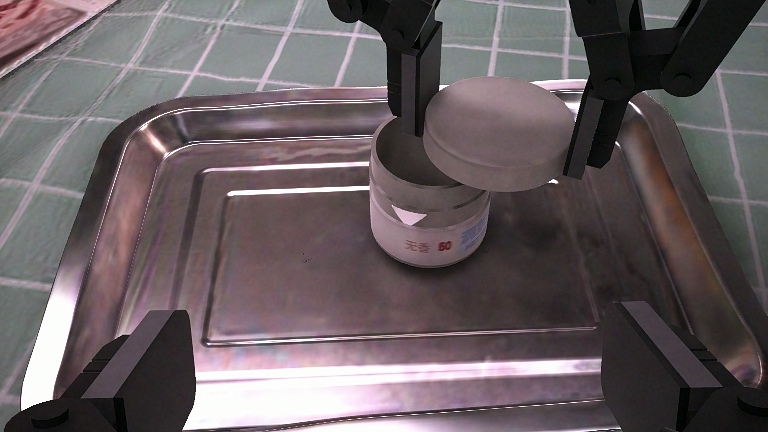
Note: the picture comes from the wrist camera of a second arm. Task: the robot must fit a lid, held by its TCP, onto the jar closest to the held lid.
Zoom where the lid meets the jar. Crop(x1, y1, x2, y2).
crop(240, 0, 630, 390)
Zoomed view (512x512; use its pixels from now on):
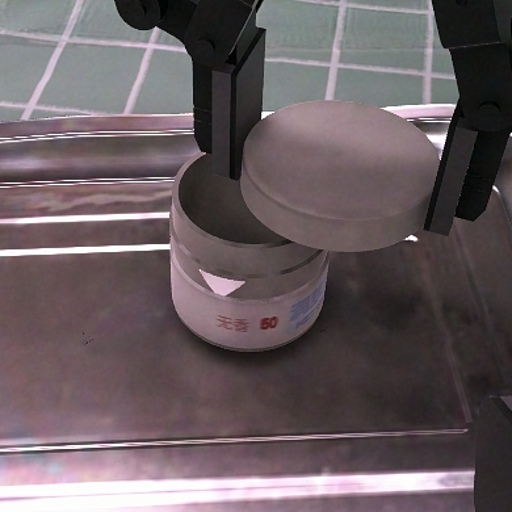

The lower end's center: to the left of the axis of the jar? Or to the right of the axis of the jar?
right

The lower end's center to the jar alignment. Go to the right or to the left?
left

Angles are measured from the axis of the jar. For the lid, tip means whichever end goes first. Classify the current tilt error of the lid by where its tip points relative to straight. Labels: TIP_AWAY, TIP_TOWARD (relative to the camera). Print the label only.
TIP_TOWARD

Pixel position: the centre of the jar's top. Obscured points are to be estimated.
[252, 191]

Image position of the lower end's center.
[336, 187]

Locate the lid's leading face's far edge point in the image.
[338, 132]

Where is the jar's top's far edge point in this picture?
[259, 139]

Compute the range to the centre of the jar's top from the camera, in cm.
26.7 cm

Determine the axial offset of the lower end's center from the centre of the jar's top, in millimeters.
4.7 mm

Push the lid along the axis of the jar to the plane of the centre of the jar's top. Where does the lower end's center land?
[334, 200]

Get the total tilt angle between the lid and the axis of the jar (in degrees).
4°
